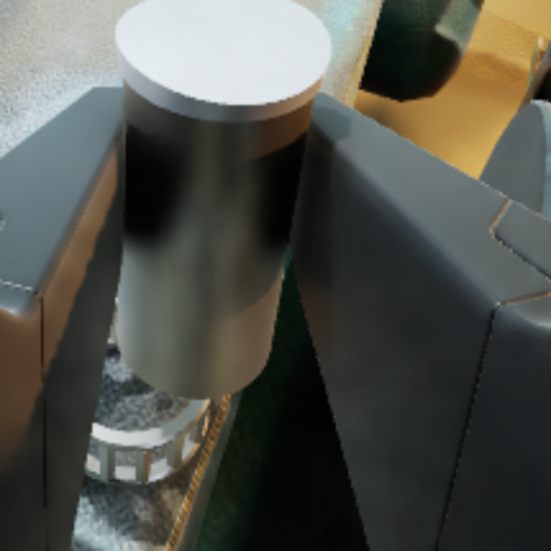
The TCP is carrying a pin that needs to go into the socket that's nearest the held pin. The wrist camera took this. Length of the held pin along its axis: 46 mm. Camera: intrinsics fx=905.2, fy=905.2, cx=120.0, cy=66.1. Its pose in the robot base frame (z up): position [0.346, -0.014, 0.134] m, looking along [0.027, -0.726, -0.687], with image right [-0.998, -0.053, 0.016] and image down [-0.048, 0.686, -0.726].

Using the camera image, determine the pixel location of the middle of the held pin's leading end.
x=193, y=336

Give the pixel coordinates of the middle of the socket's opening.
x=130, y=363

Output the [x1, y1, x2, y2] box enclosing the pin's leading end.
[116, 278, 270, 402]

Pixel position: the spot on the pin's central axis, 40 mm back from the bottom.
x=218, y=82

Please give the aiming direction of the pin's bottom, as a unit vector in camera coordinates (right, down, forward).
[-0.02, 0.83, 0.56]

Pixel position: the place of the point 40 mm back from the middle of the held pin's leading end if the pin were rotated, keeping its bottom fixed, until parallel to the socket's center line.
x=222, y=124

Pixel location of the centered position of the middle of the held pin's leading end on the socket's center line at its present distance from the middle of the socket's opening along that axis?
x=133, y=303

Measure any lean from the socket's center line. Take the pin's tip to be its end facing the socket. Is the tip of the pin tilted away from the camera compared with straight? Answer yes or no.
no

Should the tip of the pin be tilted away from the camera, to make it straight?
Yes

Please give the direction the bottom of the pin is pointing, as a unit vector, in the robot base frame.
[0.00, 0.16, -0.99]

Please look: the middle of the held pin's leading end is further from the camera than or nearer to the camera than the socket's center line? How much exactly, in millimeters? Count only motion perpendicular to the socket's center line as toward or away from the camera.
nearer, 3.9 mm

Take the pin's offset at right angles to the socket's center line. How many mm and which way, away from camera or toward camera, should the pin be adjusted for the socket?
3.9 mm away from the camera.

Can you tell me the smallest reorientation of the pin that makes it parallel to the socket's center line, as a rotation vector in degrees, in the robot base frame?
[-9, 0, 0]

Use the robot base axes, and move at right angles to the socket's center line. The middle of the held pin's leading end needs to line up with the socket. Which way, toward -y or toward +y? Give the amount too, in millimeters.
-y, 4.4 mm

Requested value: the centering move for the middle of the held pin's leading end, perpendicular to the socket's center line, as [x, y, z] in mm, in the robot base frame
[7.9, -4.4, 0.0]

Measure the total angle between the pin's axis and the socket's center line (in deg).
9°
